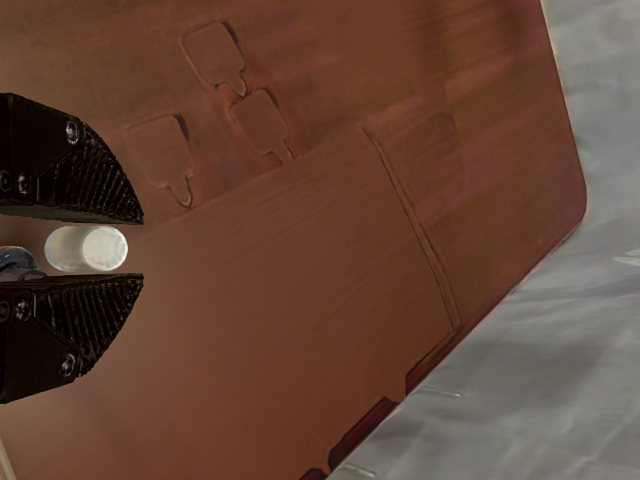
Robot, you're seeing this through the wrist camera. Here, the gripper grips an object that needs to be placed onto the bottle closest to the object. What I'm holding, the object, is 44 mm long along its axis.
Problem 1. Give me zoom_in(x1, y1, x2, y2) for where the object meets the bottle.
zoom_in(0, 170, 160, 330)
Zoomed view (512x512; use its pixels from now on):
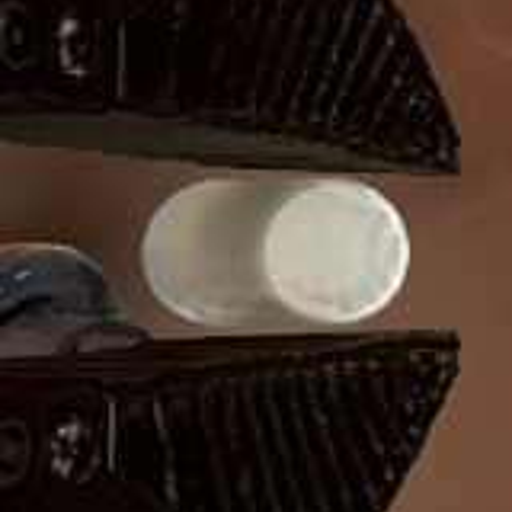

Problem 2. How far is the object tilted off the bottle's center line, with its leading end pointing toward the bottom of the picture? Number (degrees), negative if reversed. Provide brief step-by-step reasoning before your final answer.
Leading end at (221, 252)
30 mm back along its center line: (296, 252)
If it were straight, that would be at (297, 249)
The difference has a component of 2.7 px toward the bottom of the picture
At about 9.46 px/mm, that's 2.7 / 9.46 = 0.3 mm
Its tail end leans asin(0.3 / 30) = 1° that way, so its leading end points toward the top of the picture
Answer: -1

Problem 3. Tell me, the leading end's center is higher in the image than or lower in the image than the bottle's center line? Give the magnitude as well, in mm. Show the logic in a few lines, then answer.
Leading end at (221, 252), bottle at (108, 370)
Gap along the axis ≈ 16.7 mm
Pushed straight on, it lands at (185, 253)
Its miss has a component of 116.2 px toward the top of the picture
Scale that way ≈ 8.0 px/mm
Offset = 116.2 / 8.0 = 14.5 mm
Answer: higher, 14.5 mm
